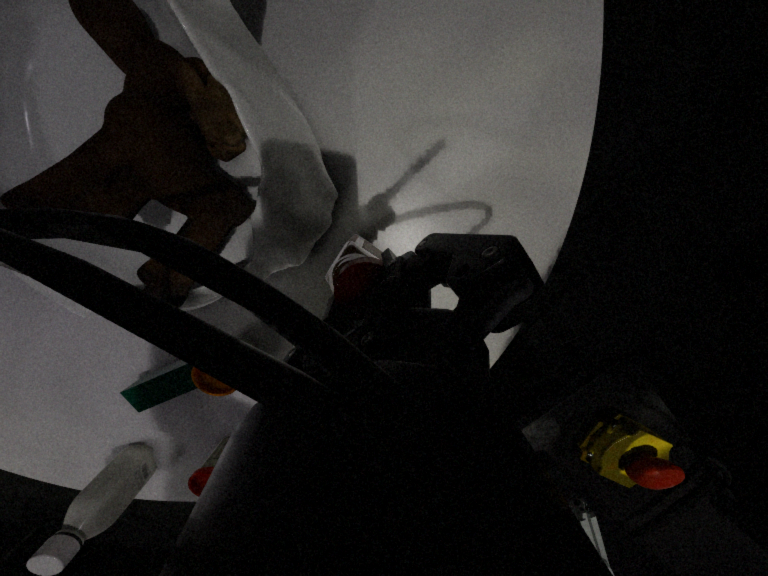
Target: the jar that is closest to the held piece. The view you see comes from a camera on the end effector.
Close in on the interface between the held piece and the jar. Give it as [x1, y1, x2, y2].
[300, 210, 420, 330]
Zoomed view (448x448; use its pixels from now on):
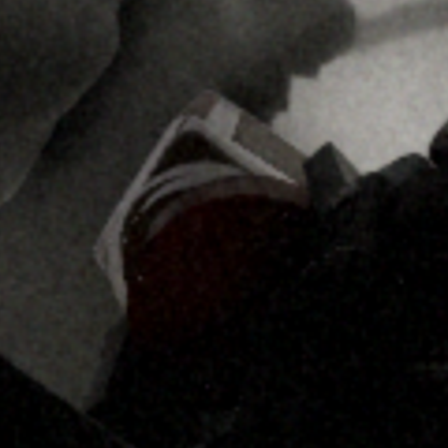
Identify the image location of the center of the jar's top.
(201, 266)
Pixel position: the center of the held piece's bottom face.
(248, 284)
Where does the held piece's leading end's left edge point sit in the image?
(133, 266)
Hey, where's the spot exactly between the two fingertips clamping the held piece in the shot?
(248, 268)
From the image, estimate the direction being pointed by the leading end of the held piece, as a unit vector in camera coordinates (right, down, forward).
[-0.05, -0.38, 0.92]
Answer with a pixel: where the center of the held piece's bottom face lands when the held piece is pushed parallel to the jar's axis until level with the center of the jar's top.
(249, 269)
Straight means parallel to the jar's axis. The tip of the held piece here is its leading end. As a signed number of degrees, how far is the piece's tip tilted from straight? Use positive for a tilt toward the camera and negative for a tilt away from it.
+5°
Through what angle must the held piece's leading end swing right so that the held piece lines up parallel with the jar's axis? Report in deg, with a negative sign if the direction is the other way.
1
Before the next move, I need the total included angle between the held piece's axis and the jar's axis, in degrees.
5
